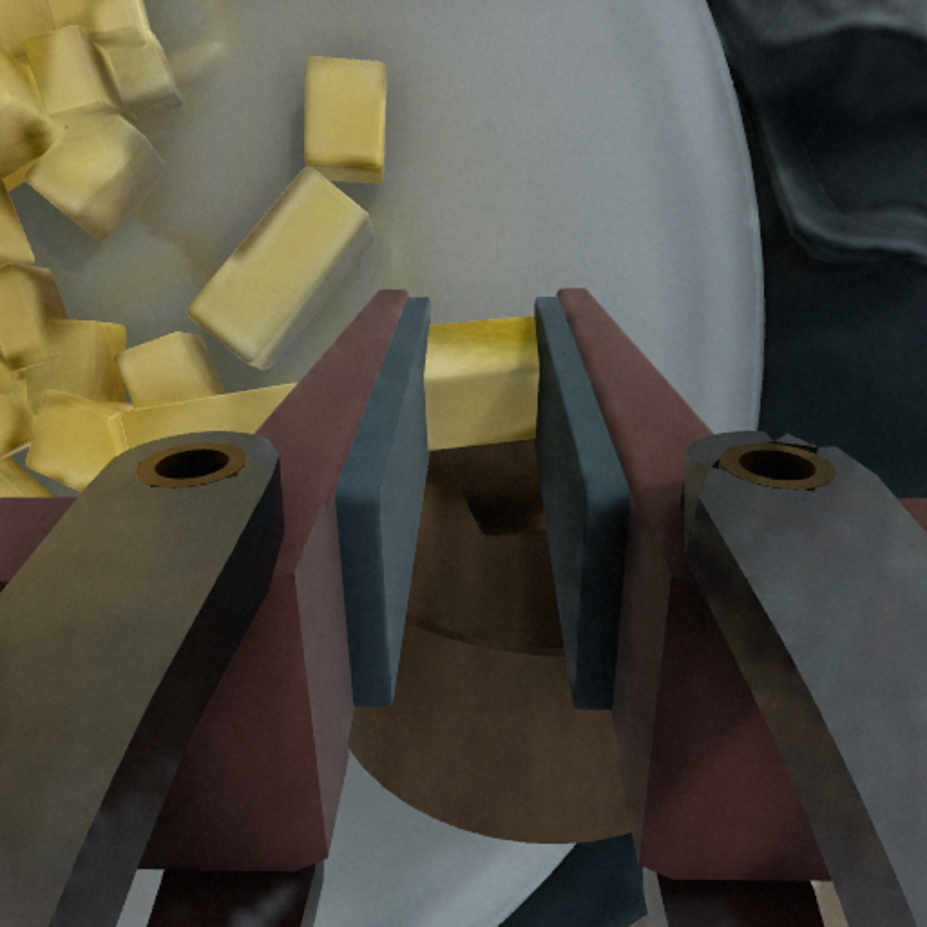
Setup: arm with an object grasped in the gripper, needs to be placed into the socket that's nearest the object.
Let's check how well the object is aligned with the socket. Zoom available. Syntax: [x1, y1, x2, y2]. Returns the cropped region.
[260, 230, 740, 710]
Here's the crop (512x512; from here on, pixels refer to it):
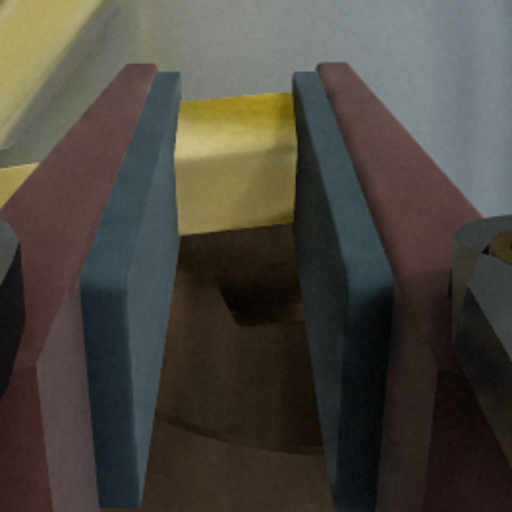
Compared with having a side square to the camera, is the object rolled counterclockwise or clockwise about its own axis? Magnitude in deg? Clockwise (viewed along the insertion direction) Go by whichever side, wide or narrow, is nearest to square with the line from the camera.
counterclockwise, 15°
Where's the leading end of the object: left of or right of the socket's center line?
left
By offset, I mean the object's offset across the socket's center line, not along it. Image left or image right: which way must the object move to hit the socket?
Image right
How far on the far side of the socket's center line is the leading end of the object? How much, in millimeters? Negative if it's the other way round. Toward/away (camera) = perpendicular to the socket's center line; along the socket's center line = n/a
+4.7
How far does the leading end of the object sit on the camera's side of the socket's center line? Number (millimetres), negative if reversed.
-4.7
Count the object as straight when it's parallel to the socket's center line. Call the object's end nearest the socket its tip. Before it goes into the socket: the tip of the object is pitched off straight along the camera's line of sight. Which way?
Away from the lens
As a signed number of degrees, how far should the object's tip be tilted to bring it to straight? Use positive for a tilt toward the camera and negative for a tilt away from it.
+12°
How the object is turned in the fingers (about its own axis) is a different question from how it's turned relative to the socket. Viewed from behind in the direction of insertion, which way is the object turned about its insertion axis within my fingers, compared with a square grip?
Anticlockwise
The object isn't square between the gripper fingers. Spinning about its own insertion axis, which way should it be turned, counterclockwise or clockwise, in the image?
clockwise
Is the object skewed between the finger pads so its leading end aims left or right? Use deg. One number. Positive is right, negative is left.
-2
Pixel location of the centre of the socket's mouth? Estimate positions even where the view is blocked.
(301, 287)
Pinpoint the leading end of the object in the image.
(228, 200)
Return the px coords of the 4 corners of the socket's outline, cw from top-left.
(209, 269), (356, 253), (400, 307), (237, 327)
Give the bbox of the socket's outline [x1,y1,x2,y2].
[209, 253, 400, 327]
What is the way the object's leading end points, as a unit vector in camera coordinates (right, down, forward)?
[-0.03, 0.77, 0.64]
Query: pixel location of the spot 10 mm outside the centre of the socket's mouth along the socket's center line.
(306, 218)
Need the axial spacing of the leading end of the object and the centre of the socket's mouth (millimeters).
9.8 mm
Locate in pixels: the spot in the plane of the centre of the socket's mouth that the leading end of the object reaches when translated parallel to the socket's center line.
(226, 266)
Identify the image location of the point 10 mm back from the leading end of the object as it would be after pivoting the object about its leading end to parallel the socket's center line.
(230, 127)
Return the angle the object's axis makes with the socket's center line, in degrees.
12°
